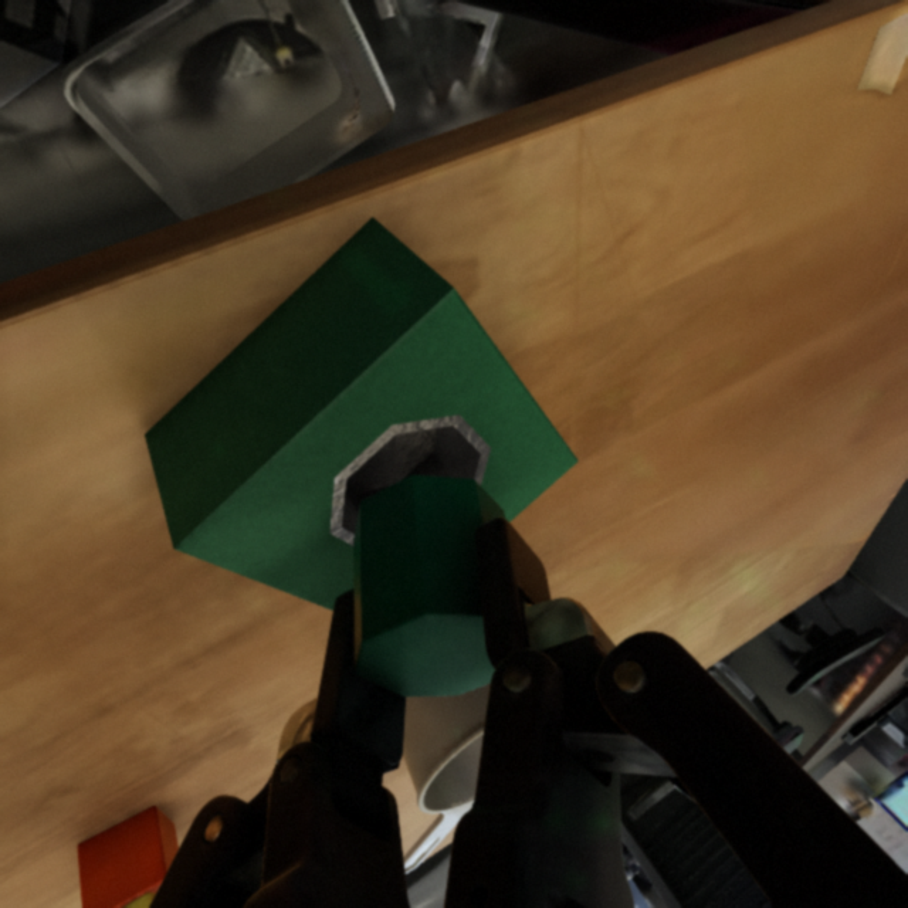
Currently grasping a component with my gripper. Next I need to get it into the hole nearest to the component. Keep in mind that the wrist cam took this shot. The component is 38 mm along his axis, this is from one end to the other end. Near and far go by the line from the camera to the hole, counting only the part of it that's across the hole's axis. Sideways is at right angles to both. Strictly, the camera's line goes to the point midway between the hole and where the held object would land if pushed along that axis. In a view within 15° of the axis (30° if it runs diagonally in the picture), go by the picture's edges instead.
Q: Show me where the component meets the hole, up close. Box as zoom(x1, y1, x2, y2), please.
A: zoom(260, 390, 620, 750)
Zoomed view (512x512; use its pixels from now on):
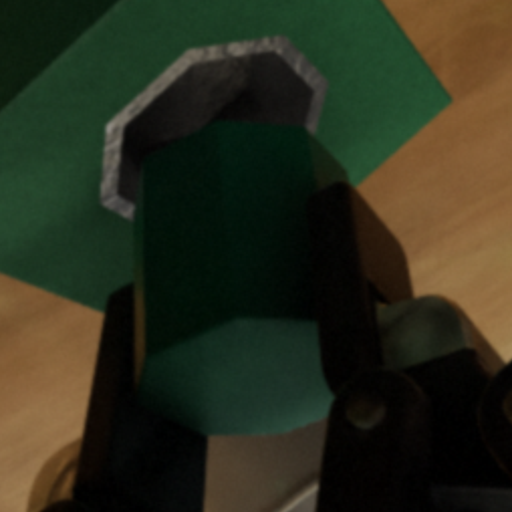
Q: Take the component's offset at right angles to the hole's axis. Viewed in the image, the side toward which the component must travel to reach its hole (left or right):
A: Right
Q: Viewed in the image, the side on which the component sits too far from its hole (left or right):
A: Left
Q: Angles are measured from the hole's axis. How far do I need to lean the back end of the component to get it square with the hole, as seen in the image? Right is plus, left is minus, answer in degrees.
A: 21°
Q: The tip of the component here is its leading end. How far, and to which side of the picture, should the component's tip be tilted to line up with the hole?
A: 21° to the left
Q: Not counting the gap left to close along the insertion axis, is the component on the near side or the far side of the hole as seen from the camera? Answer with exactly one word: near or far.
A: far
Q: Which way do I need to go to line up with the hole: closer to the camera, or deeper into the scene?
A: Closer to the camera.
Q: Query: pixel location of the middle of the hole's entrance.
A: (218, 140)
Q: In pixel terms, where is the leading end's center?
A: (239, 190)
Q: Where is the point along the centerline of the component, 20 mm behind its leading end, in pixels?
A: (249, 283)
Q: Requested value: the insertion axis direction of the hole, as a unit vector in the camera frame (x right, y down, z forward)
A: [-0.48, -0.60, 0.64]
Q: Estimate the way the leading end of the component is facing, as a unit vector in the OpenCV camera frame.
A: [-0.12, -0.70, 0.70]
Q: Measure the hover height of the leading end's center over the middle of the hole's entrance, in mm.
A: 9
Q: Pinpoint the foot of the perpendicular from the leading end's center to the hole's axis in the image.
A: (239, 172)
